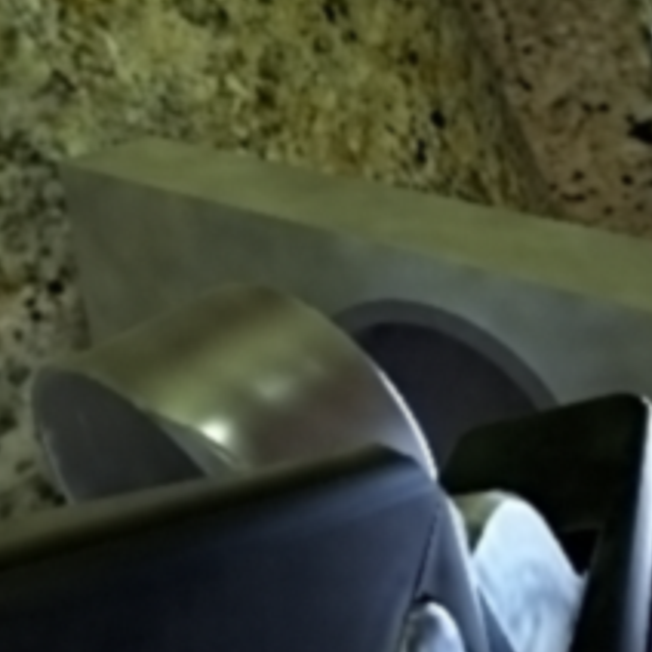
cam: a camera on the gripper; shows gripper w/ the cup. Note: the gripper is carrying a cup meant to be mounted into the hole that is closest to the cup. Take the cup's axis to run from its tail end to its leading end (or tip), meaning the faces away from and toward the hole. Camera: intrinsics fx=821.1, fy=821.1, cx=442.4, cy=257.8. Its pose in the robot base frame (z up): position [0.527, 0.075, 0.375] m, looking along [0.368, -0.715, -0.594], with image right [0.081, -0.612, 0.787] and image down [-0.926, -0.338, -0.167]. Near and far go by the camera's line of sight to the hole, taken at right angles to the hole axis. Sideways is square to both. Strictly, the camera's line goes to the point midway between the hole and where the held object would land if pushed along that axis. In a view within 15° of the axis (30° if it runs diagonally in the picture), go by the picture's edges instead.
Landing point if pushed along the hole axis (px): (404, 355)
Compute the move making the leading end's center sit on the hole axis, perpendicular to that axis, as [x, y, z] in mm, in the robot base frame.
[-20.6, -17.5, -4.2]
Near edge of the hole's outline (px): (521, 388)
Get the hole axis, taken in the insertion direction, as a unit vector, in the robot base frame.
[0.65, -0.76, 0.00]
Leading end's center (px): (311, 427)
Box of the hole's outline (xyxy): [312, 322, 570, 590]
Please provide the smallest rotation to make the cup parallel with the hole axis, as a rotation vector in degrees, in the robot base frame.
[6, 5, -6]
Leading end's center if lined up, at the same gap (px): (345, 546)
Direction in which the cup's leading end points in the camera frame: [0.59, -0.45, 0.67]
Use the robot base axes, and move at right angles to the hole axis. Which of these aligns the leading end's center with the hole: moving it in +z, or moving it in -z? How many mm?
-z, 4.2 mm
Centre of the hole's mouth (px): (430, 460)
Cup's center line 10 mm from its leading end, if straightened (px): (277, 454)
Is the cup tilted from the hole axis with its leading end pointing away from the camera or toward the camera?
Toward
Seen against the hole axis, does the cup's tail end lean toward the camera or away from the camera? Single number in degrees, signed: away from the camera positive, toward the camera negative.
+10
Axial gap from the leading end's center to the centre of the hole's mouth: 32.5 mm
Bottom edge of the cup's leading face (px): (424, 556)
